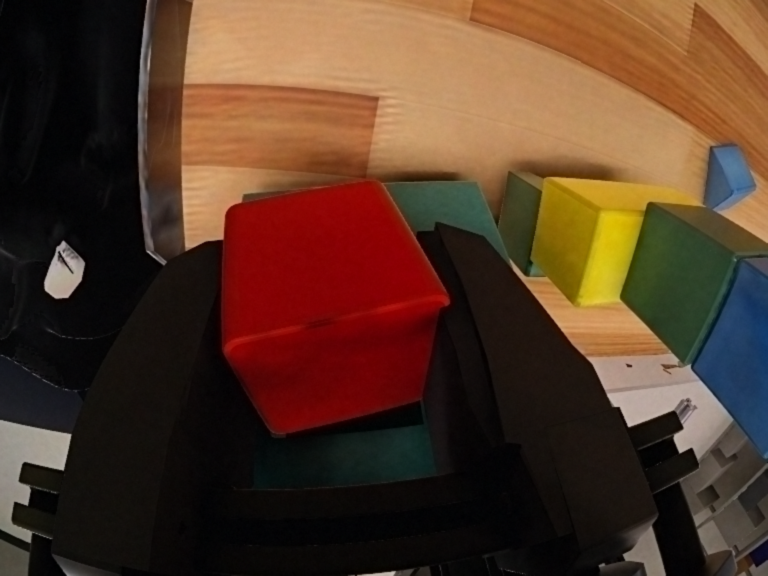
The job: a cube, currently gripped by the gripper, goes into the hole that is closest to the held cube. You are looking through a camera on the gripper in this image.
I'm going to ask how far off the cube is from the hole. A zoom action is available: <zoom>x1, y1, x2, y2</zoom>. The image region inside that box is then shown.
<zoom>130, 150, 510, 530</zoom>
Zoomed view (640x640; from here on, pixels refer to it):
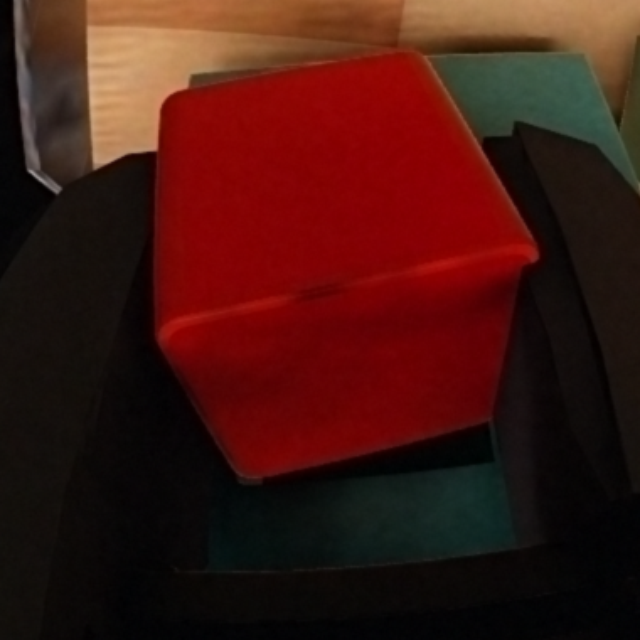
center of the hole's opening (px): (366, 342)
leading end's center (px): (343, 343)
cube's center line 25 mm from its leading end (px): (319, 184)
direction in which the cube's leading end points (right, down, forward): [-0.02, 0.70, 0.72]
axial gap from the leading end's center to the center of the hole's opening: 5.3 mm
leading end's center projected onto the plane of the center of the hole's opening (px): (346, 359)
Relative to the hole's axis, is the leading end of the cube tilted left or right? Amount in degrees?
0°
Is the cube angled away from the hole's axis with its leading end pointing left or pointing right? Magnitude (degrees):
0°
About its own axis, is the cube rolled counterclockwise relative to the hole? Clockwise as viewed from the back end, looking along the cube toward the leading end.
yes
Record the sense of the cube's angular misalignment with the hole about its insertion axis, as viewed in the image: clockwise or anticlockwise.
anticlockwise
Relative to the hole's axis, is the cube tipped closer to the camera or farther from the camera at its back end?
farther
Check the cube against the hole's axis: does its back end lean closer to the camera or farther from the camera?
farther
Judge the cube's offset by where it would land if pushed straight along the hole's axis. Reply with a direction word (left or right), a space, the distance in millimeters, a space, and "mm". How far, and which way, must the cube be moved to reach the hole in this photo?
right 2.8 mm
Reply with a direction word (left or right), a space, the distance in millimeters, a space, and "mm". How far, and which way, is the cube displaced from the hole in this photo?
left 2.8 mm
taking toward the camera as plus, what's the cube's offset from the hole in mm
+2.0 mm
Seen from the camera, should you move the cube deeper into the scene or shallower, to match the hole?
Deeper
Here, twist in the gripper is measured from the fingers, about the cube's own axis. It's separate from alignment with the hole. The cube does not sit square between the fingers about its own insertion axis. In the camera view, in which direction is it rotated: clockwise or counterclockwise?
Counterclockwise
